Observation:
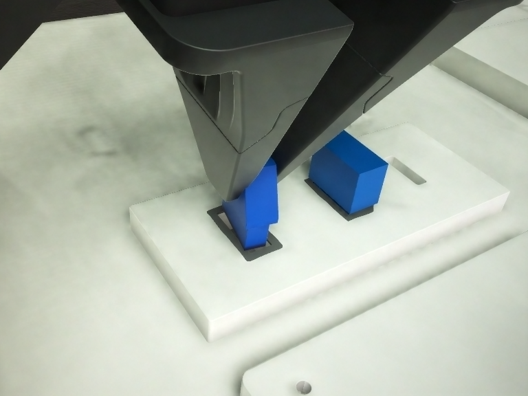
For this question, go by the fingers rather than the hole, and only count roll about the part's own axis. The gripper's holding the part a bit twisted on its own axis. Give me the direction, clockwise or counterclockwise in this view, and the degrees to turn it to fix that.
Counterclockwise, 12°
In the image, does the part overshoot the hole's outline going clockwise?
Yes.
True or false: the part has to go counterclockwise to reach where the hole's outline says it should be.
True.
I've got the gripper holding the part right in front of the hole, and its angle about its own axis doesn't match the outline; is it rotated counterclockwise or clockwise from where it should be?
It's rotated 9° clockwise from where it should be.
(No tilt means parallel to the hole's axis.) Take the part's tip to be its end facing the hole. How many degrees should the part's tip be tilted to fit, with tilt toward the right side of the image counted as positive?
2°
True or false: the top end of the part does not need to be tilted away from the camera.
False
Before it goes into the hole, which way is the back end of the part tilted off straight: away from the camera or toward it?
The back end is tilted 4° toward the camera.
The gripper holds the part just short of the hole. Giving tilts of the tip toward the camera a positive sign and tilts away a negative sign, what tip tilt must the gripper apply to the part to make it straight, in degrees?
+4°
